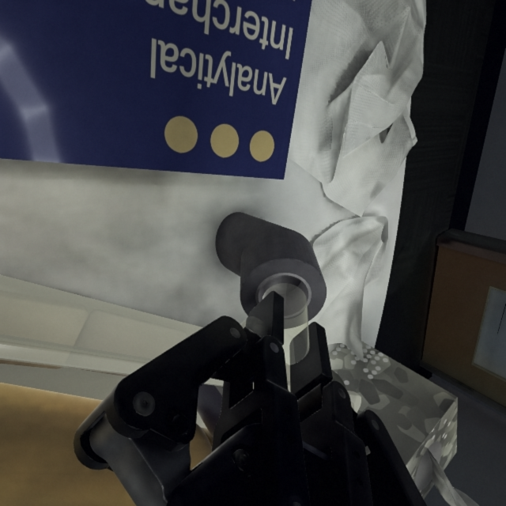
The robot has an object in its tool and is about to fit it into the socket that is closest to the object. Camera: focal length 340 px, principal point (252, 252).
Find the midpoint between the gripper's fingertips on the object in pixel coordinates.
(287, 317)
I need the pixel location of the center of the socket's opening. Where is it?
(283, 296)
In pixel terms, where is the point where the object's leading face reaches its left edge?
(262, 303)
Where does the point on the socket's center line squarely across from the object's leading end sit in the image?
(284, 301)
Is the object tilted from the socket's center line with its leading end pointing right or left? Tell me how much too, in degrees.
Right, 5.8°
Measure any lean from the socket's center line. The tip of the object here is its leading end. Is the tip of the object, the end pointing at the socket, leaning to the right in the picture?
Yes
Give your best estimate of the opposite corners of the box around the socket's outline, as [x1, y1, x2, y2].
[258, 275, 308, 316]
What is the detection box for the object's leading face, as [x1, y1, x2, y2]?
[262, 283, 306, 319]
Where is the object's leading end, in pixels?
(284, 301)
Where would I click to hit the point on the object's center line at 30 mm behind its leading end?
(284, 336)
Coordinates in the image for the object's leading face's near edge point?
(281, 283)
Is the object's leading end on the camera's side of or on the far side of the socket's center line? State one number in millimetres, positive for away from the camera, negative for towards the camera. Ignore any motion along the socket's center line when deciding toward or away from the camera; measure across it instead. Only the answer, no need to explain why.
0
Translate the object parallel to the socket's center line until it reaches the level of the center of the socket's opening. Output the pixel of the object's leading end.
(283, 297)
